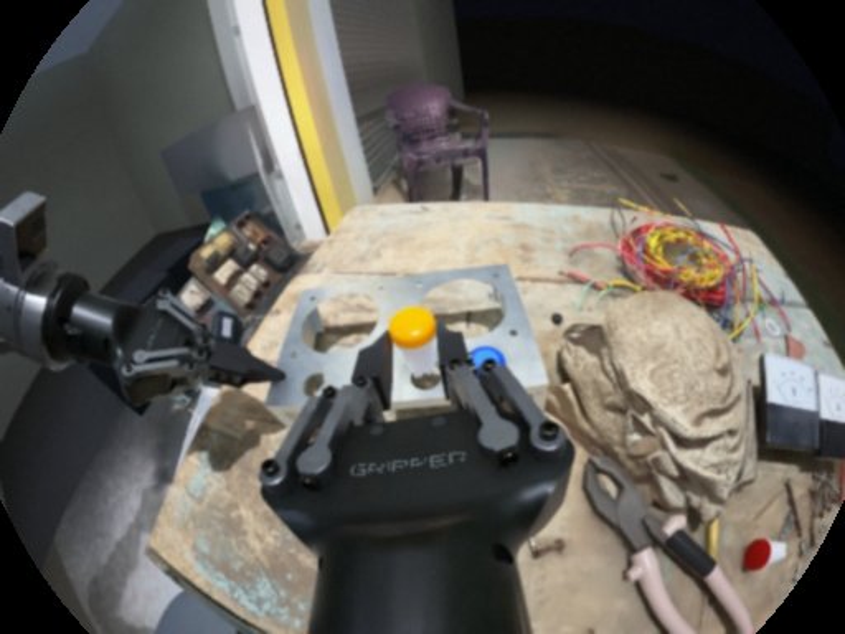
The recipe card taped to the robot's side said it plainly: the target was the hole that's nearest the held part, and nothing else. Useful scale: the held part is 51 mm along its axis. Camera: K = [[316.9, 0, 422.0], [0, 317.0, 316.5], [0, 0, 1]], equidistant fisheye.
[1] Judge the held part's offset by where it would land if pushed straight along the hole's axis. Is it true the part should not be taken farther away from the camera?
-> Yes

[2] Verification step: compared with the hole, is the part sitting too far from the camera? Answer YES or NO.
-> YES
